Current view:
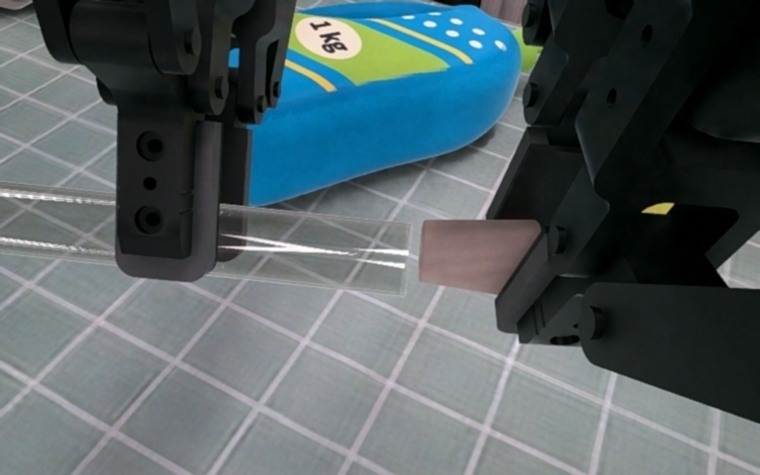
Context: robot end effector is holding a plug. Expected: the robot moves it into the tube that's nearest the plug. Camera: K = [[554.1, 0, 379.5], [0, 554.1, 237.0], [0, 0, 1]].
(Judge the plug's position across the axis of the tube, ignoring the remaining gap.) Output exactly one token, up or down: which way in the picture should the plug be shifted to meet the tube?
down
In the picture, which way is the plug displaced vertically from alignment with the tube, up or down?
Up
